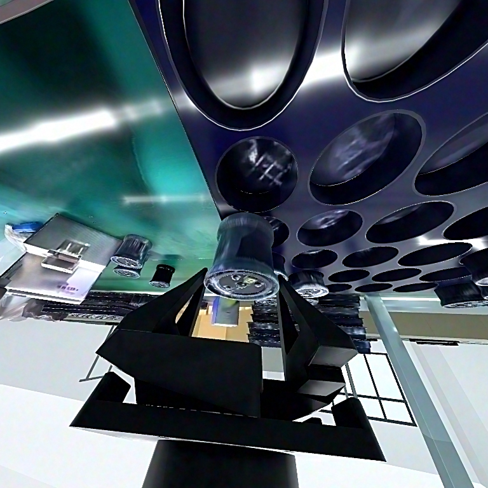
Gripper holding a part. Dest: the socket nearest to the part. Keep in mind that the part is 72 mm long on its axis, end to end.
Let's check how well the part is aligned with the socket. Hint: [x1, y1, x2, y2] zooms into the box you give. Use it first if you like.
[170, 160, 310, 300]
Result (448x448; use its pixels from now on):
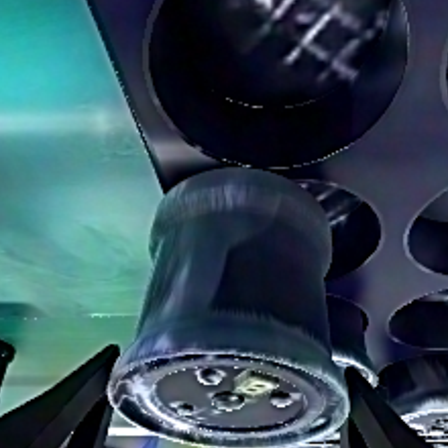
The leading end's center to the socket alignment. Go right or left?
right
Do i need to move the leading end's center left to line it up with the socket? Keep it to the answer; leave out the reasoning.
no
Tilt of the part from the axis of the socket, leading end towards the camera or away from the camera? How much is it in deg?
5.3 deg away
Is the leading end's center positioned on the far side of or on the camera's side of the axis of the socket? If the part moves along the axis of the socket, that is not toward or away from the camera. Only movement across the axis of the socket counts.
camera's side
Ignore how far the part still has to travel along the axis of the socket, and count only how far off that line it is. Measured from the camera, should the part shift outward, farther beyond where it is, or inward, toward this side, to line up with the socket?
Outward
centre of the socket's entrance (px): [292, 240]
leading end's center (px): [241, 237]
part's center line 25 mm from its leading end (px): [237, 286]
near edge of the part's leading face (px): [237, 165]
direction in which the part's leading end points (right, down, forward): [0.06, -0.77, 0.64]
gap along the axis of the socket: 8.3 mm
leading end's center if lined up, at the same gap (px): [293, 256]
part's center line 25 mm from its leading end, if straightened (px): [237, 289]
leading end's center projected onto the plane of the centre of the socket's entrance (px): [242, 221]
